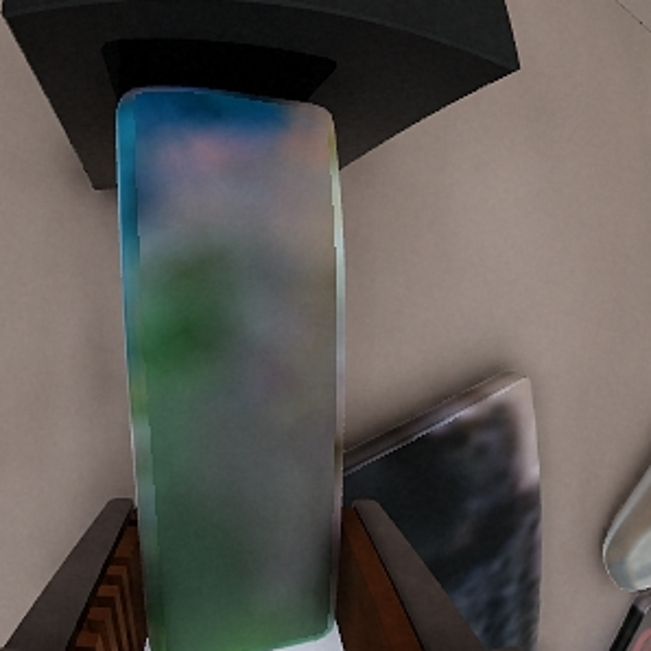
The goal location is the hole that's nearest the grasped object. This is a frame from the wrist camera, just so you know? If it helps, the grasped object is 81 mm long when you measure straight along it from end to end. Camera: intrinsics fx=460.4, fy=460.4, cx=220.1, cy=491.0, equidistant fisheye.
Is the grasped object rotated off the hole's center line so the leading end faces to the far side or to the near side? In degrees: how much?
Far side, 9.4°
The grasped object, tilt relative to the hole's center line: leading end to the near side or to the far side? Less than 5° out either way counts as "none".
Far side
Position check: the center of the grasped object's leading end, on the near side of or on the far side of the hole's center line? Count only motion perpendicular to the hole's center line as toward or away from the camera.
Far side
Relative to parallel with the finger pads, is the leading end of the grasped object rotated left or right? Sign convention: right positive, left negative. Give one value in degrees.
-2.1
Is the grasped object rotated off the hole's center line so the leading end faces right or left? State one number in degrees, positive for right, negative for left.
-0.8
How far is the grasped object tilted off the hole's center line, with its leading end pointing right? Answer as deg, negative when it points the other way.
-0.8
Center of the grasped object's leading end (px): (221, 122)
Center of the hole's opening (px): (216, 78)
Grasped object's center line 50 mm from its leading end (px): (236, 437)
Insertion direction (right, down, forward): [-0.03, -0.92, -0.39]
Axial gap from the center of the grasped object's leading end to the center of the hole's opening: 5.8 mm
